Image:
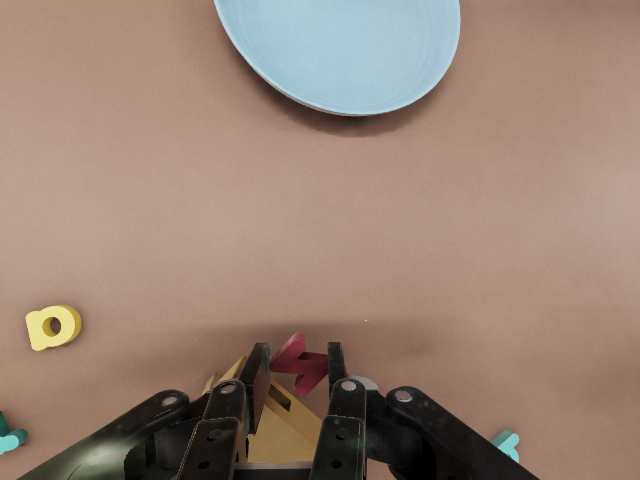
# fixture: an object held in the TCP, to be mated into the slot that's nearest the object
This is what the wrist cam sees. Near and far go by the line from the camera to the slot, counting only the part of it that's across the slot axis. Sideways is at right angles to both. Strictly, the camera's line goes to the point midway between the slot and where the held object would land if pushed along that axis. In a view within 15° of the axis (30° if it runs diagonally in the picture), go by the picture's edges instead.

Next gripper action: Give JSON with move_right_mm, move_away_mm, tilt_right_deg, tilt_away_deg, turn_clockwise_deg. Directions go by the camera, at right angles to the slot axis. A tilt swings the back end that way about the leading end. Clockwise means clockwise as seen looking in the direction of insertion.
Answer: {"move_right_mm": 0.1, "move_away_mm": 9.5, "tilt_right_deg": 1, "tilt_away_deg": -1, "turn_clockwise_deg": 1}
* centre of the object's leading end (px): [285, 379]
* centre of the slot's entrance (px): [273, 392]
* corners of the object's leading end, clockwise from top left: [270, 360], [302, 388], [301, 398], [267, 369]
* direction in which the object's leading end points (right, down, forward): [-0.67, 0.73, 0.12]
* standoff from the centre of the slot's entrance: 16 mm
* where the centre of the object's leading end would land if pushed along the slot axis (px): [265, 399]
